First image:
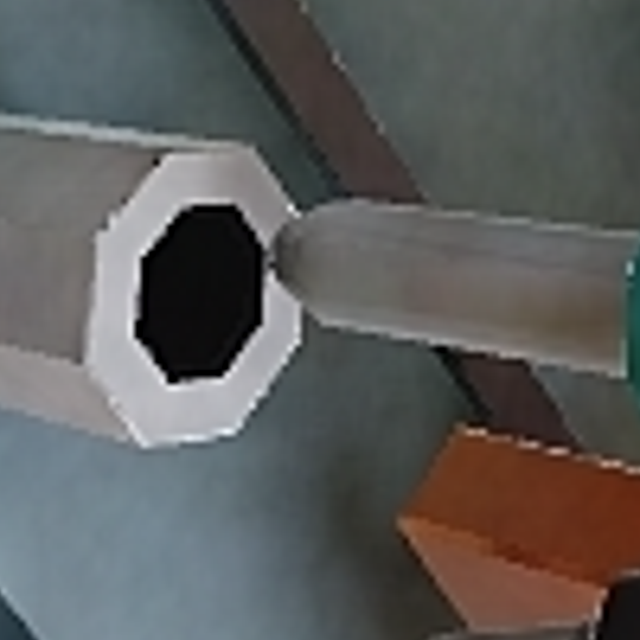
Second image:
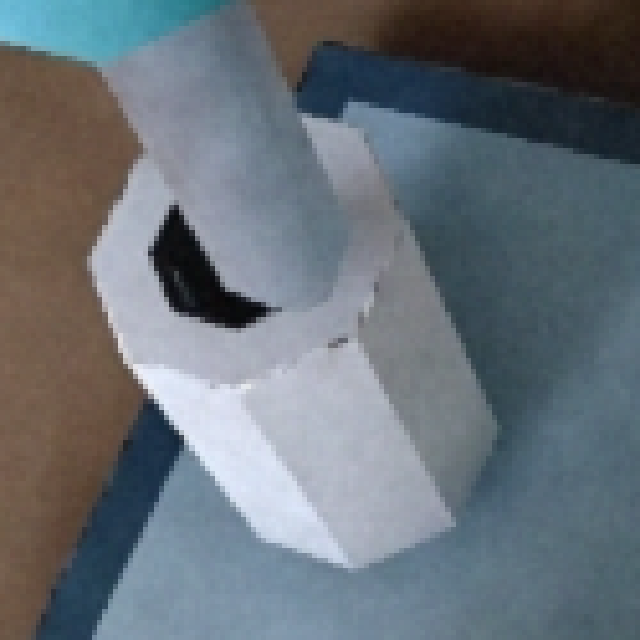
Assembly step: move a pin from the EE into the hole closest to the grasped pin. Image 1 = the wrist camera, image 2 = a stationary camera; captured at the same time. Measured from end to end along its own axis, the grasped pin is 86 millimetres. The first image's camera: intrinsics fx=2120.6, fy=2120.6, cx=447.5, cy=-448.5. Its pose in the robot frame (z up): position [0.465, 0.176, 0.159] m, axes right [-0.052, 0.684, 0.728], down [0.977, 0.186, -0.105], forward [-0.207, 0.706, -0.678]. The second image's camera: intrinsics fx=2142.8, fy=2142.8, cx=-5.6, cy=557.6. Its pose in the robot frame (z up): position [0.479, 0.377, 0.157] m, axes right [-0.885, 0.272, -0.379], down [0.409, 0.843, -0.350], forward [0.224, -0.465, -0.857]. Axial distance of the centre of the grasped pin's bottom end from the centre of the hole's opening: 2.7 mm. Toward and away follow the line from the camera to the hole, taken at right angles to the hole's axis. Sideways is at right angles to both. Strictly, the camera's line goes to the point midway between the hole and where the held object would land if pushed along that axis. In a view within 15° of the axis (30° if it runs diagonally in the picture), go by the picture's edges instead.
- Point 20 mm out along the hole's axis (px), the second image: [154, 92]
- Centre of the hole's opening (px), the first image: [202, 292]
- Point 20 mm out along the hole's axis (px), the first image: [383, 328]

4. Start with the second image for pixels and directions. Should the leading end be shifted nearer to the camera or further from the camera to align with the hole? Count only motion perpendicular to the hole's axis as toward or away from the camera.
Further
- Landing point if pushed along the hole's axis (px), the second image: [311, 298]
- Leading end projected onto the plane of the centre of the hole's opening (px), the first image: [269, 250]
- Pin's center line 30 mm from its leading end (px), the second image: [175, 34]
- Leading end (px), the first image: [291, 253]
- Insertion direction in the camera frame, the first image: [-0.73, 0.10, 0.68]
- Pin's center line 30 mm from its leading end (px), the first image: [580, 296]
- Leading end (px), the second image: [301, 280]
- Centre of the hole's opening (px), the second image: [242, 241]
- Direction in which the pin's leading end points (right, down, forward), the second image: [0.36, 0.35, 0.86]
